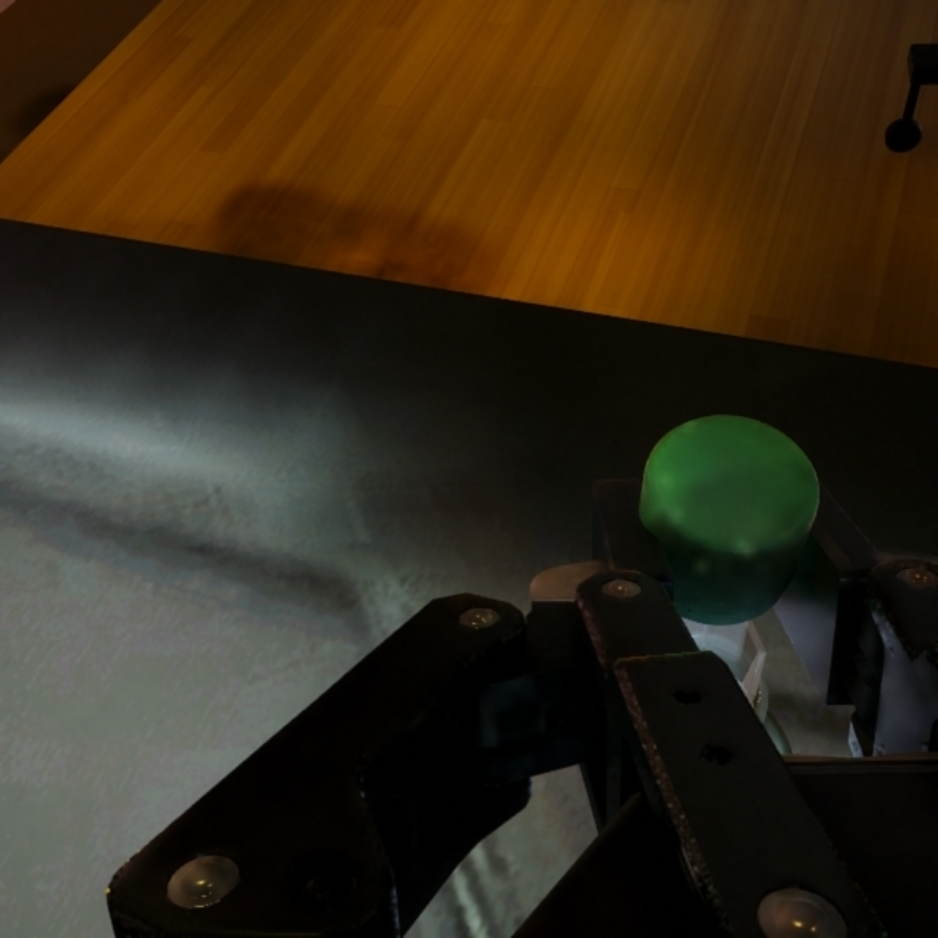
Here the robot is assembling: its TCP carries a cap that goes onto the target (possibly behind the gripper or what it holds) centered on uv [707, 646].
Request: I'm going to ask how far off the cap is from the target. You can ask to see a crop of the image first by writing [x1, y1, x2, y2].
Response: [470, 400, 780, 710]
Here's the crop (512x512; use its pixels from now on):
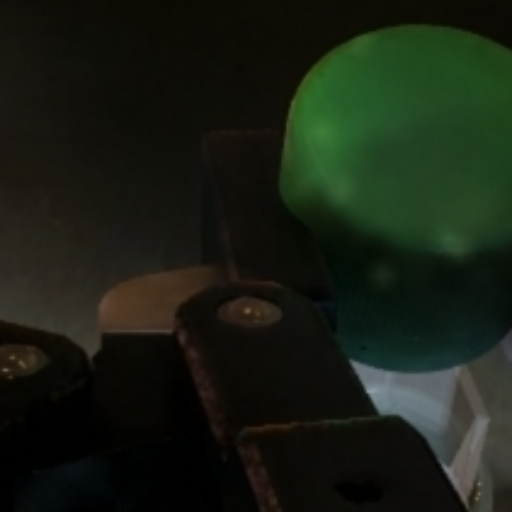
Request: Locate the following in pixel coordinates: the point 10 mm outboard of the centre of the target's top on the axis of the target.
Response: [397, 367]
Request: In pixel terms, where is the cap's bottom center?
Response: [398, 261]
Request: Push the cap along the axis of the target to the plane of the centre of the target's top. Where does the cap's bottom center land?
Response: [383, 379]
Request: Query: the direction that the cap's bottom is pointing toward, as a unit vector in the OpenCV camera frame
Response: [0.07, 0.59, 0.81]
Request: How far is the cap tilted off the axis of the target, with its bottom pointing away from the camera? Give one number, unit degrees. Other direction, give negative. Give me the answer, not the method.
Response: -1
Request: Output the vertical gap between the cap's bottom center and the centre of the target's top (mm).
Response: 26 mm
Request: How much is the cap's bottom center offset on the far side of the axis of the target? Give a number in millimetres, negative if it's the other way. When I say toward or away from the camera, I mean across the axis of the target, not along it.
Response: +3
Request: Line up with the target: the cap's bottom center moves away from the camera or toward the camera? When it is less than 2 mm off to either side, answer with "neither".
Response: Toward
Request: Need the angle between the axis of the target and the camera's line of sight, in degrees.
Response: 26°
